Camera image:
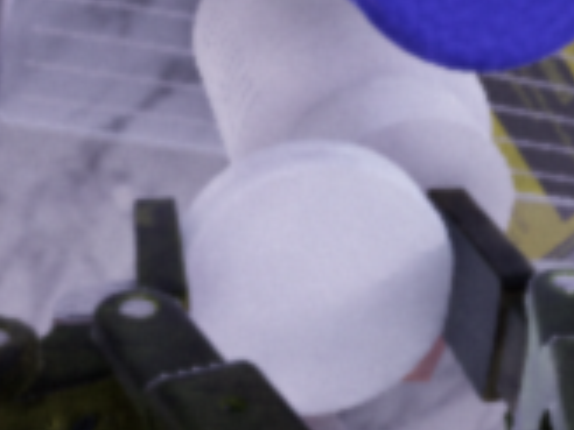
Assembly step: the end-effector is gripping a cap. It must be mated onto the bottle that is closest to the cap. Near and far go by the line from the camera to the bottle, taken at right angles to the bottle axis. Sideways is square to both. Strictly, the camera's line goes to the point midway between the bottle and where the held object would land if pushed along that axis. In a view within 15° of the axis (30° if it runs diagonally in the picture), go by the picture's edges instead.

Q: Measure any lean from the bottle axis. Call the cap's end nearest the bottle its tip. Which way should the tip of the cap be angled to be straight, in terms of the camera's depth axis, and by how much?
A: Toward the camera, 10°

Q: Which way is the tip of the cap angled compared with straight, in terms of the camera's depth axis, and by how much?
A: Away from the camera, 10°

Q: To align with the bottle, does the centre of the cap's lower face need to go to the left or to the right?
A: Right

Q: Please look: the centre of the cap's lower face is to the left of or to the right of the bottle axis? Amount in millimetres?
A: Left, 19.7 mm

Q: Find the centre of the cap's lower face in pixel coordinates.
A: (305, 267)

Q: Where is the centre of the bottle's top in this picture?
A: (408, 221)

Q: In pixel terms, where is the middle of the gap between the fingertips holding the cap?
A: (298, 240)

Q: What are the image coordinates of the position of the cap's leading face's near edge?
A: (246, 155)

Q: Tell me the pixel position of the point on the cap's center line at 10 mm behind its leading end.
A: (317, 295)

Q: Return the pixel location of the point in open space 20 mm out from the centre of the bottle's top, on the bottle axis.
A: (447, 288)

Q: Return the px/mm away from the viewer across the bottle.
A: 4.4

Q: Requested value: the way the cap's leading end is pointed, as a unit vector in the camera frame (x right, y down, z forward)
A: [-0.02, -0.36, 0.93]

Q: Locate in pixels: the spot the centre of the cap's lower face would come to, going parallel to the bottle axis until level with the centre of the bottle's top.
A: (299, 250)

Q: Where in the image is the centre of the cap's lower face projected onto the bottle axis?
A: (418, 237)
